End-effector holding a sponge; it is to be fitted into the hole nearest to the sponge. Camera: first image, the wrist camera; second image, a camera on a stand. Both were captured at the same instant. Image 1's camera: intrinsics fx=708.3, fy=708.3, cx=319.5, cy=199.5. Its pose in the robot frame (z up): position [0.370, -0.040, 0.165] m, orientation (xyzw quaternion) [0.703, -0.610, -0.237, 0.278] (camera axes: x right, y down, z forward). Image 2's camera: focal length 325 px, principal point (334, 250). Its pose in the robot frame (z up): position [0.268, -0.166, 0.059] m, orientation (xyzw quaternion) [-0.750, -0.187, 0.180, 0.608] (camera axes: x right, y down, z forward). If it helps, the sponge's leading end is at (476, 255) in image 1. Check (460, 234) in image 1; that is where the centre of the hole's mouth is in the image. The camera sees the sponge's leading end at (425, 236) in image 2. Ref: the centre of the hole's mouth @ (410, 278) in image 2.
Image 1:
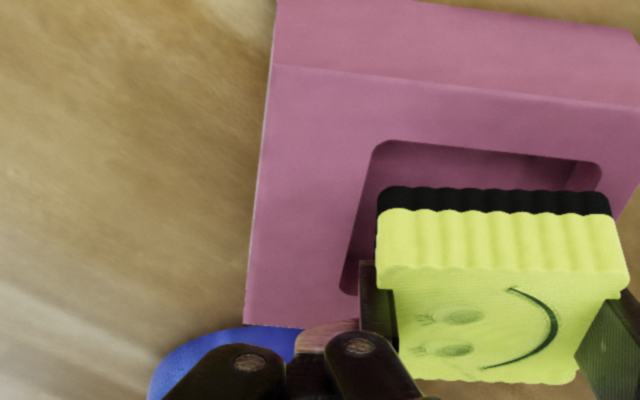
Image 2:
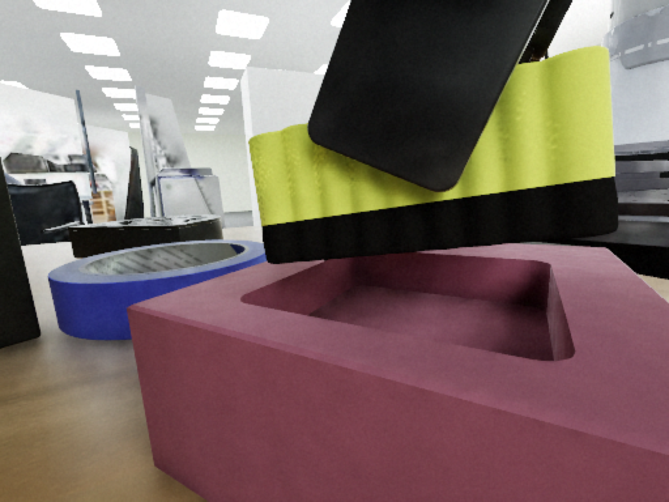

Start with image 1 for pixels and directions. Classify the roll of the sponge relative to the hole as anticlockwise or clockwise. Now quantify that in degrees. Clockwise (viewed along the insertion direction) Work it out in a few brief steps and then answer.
Across its leading end, its midline runs from (373, 251) to (582, 258)
Matched to the hole, that would run from (375, 242) to (576, 267)
So it's rolled about 9° anticlockwise
=> anticlockwise, 9°

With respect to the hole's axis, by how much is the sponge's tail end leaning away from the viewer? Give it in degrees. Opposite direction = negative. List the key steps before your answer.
If it were straight, the sponge would be seen about 49° from end-on
It's seen about 55° from end-on
Its tail end leans 55 - 49 = 6° away from the viewer, so its leading end points toward the viewer
=> 6

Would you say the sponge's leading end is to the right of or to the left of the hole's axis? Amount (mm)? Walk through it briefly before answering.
Leading end at (476, 255), hole at (460, 234)
Gap along the axis ≈ 10.1 mm
Pushed straight in, it lands at (470, 225)
Its miss has a component of 11.1 px to the right
Scale that way ≈ 3.97 px/mm
Offset = 11.1 / 3.97 = 2.8 mm
=> right, 2.8 mm

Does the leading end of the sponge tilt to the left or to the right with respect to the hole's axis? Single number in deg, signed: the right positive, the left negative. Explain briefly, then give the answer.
Leading end at (476, 255)
20 mm back along its center line: (485, 327)
If it were straight, that would be at (492, 321)
The difference has a component of 8.0 px to the left
At about 4.53 px/mm, that's 8.0 / 4.53 = 1.8 mm
Its tail end leans asin(1.8 / 20) = 5° that way, so its leading end points to the right
=> 5

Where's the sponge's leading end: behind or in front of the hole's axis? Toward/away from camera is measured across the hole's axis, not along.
in front

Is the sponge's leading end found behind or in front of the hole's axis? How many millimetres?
in front, 2.5 mm

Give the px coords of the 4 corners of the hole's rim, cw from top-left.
(375, 137), (609, 163), (527, 311), (336, 294)

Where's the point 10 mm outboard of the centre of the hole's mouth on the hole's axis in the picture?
(466, 263)

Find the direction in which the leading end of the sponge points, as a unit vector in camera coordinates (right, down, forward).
[0.05, -0.76, 0.64]

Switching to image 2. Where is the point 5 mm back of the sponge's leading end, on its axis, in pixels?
(422, 212)

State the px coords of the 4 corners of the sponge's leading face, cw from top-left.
(256, 266), (350, 236), (537, 215), (634, 234)

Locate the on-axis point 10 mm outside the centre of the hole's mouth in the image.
(411, 234)

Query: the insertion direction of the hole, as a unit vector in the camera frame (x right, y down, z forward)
[0.04, 0.98, 0.20]

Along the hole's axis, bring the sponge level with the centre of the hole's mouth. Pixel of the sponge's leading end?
(424, 281)
